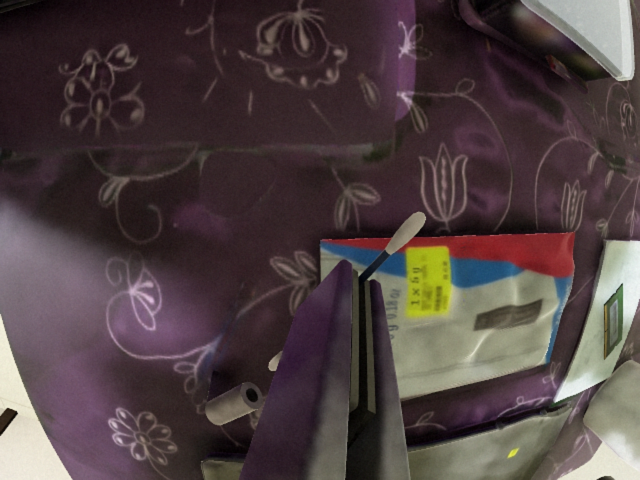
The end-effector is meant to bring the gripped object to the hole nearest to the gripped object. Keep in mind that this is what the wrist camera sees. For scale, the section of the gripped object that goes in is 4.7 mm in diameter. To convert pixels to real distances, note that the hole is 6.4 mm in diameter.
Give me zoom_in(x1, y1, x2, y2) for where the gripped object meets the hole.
zoom_in(200, 330, 300, 430)
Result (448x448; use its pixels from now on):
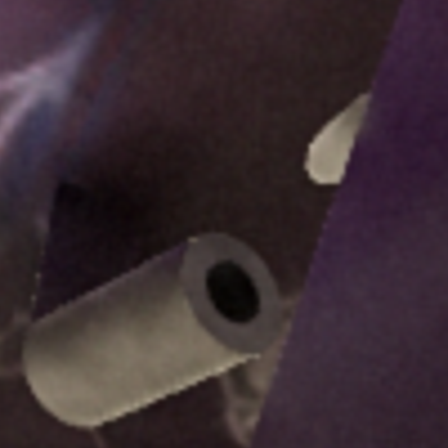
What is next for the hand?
Tilt the gripped object's rear end 9 deg toward the bottom of the picture and 11 deg away from the viewer, pivoting on its leading end. Shift the gripped object 5.9 mm toward the bottom of the picture and 0.8 mm toward the viewer. Then guide it straight in.
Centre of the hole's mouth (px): x=232, y=292
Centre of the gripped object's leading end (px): x=316, y=173
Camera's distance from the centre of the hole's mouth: 13.8 cm
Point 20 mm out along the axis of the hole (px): x=389, y=211
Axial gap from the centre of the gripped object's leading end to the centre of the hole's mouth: 14.8 mm
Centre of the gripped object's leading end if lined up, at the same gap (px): x=346, y=234
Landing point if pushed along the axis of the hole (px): x=206, y=234
